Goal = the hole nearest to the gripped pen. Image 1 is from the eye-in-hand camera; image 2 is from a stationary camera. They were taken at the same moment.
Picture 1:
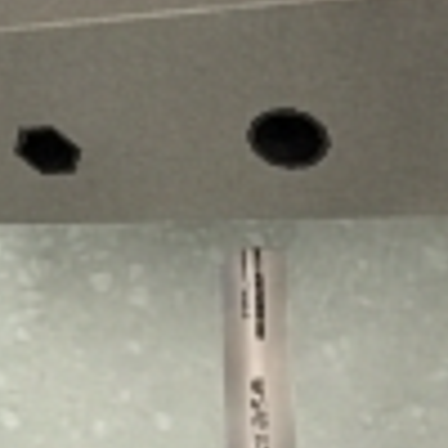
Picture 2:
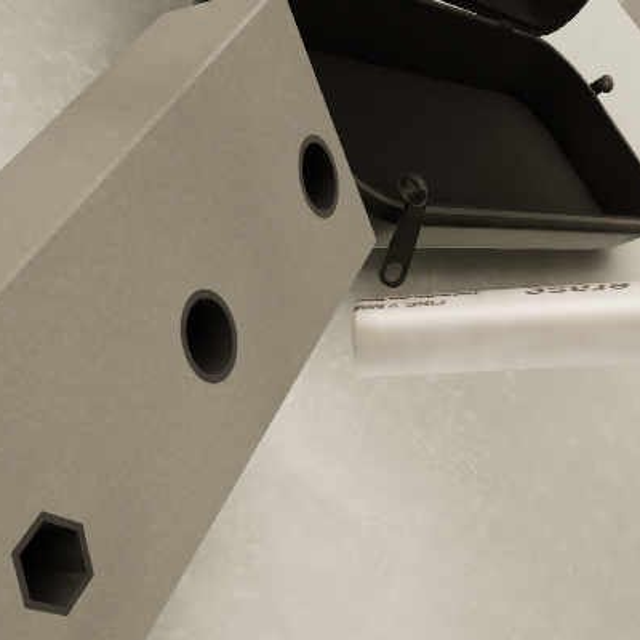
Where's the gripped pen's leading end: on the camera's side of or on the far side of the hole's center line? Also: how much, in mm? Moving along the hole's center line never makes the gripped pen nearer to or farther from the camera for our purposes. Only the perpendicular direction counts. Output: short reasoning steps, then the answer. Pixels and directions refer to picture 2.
Picture 2: leading end at [358, 338], hole at [210, 336]
Picture 1: leading end at [253, 262], hole at [288, 139]
Let g be the gap along the axis, d the offset away from picture 2's camera, and s the offset downward in picture 2
s ≈ 1.8 mm
In picture 2 it looks 19.4 mm out along the axis: 0.8 g + 0.6 d = 19.4
In picture 1 it looks -0.2 mm across the axis (right is positive): 0.98 d - 0.22 s = -0.2
Solving: g = 24.1 mm, d = 0.2 mm
=> Far side, 0.2 mm
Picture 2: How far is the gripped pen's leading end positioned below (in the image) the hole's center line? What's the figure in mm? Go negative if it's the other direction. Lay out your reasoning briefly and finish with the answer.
Leading end at [358, 338], hole at [210, 336]
Gap along the axis ≈ 24.0 mm
Pushed straight in, it lands at [212, 349]
Its miss has a component of 13.2 px down in the image
Scale that way ≈ 7.17 px/mm
Offset = 13.2 / 7.17 = 1.8 mm
=> 1.8
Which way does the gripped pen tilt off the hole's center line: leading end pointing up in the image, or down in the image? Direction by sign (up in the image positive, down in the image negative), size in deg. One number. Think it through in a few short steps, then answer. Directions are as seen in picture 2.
Leading end at [358, 338]
30 mm back along its center line: [587, 325]
If it were straight, that would be at [578, 321]
The difference has a component of 5.1 px down in the image
At about 8.32 px/mm, that's 5.1 / 8.32 = 0.6 mm
Its rear end leans asin(0.6 / 30) = 1° that way, so its leading end points up in the image
=> 1
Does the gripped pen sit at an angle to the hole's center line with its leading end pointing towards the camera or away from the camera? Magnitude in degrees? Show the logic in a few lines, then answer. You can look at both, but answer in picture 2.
If it were straight, the gripped pen would be seen about 62° from end-on
It's seen about 77° from end-on
Its rear end leans 77 - 62 = 15° away from the camera, so its leading end points towards the camera
=> Towards, 15°
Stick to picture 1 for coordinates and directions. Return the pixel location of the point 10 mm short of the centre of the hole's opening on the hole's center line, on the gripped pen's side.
[275, 186]
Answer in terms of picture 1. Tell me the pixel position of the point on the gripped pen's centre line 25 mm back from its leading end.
[259, 409]
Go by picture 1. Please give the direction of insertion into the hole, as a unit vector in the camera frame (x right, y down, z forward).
[0.28, -0.86, 0.42]
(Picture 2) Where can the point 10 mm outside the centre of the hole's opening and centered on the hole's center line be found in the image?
[268, 331]
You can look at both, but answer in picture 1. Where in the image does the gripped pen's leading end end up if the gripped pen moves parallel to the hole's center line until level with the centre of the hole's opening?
[284, 147]
